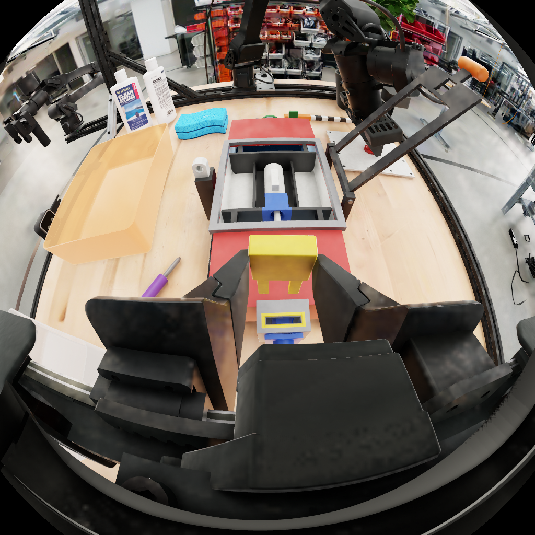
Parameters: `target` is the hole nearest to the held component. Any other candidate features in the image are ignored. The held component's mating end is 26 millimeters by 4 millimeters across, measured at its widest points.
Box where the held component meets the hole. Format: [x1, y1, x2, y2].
[200, 200, 340, 340]
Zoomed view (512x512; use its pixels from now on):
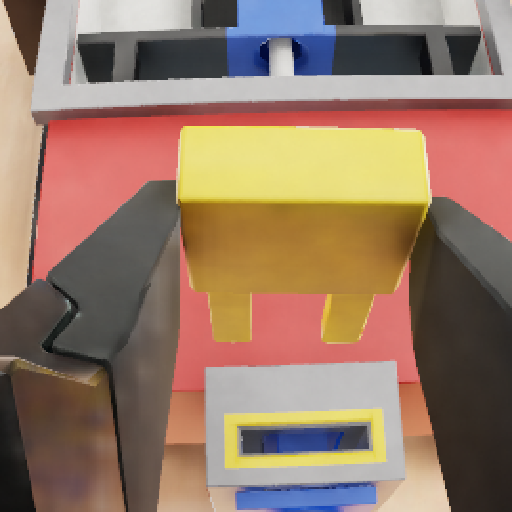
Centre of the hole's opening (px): [304, 438]
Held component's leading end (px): [285, 339]
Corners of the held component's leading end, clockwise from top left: [218, 331], [352, 333], [352, 345], [218, 344]
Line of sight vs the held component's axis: 20.1°

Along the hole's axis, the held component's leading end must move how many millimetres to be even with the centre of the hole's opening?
Hard to tell from nearly end-on: about 26 to 45 mm. A side view would settle it.
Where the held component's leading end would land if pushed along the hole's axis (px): [281, 387]

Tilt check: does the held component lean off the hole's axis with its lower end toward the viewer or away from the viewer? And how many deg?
Away, 0.2°

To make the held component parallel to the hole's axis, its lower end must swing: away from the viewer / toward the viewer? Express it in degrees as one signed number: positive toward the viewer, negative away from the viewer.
0.2

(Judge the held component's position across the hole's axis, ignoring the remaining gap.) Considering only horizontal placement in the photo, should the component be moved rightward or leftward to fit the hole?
It should be moved rightward.

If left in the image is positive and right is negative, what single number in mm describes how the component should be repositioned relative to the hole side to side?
-6.5 mm

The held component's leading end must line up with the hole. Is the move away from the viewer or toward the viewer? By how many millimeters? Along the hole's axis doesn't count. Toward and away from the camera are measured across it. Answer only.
Toward, 10.6 mm

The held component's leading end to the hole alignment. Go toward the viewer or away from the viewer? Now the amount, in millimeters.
Toward, 10.6 mm
